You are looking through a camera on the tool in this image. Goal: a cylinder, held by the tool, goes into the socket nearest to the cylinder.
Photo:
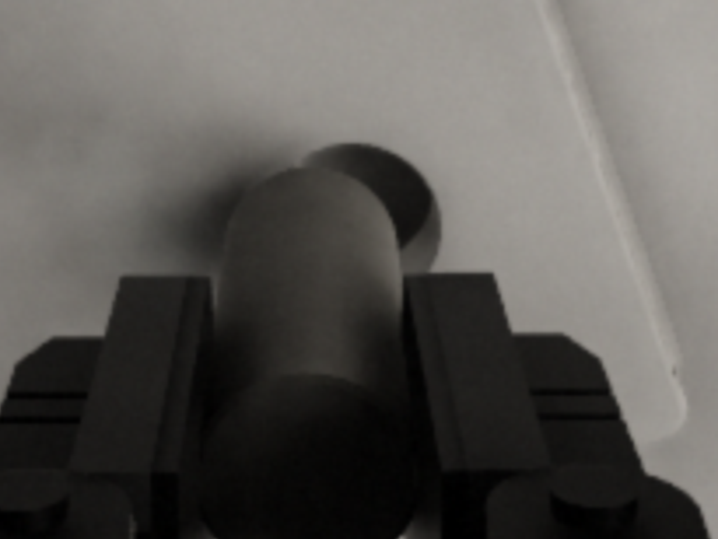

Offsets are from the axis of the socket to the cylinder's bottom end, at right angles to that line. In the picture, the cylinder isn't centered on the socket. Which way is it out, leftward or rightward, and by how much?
Leftward, 3.8 mm
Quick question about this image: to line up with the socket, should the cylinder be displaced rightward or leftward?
It should be displaced rightward.
